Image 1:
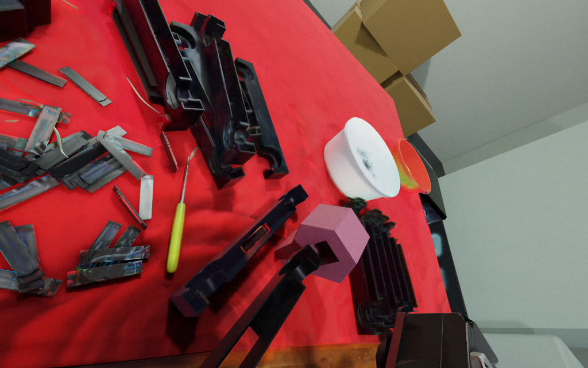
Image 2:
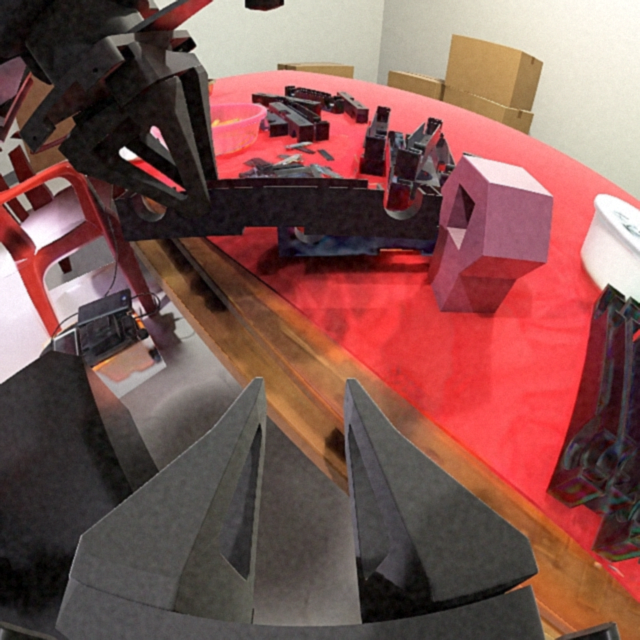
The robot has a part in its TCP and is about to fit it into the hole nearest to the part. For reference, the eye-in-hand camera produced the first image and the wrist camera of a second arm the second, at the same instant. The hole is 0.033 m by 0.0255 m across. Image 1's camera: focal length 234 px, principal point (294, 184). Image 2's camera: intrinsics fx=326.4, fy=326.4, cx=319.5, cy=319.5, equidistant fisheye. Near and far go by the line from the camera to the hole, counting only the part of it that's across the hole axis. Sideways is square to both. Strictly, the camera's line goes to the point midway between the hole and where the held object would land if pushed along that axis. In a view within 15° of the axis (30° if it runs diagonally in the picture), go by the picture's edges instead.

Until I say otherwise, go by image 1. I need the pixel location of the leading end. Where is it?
(306, 256)
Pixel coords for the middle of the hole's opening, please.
(320, 254)
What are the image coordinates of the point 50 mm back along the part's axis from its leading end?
(279, 295)
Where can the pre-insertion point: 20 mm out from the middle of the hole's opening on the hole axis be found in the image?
(311, 266)
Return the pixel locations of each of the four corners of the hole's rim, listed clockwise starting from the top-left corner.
(303, 247), (325, 240), (339, 261), (315, 266)
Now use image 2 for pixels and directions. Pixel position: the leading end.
(432, 212)
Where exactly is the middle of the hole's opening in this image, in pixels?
(459, 216)
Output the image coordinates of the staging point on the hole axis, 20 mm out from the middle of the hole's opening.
(429, 212)
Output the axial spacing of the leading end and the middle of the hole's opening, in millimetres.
14.3 mm
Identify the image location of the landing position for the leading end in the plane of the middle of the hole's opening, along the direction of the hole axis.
(453, 214)
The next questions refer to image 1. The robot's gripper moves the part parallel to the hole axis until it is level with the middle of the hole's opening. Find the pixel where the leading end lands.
(313, 248)
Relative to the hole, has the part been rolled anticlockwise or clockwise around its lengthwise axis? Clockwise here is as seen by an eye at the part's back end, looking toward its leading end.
anticlockwise
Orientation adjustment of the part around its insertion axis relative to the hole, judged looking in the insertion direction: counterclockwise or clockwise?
clockwise
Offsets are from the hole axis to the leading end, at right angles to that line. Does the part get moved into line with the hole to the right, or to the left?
right
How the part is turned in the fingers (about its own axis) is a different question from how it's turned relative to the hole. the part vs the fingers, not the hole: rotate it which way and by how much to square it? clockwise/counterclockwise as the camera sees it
clockwise, 9°
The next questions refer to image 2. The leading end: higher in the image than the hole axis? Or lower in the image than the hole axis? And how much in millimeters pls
higher, 0.5 mm
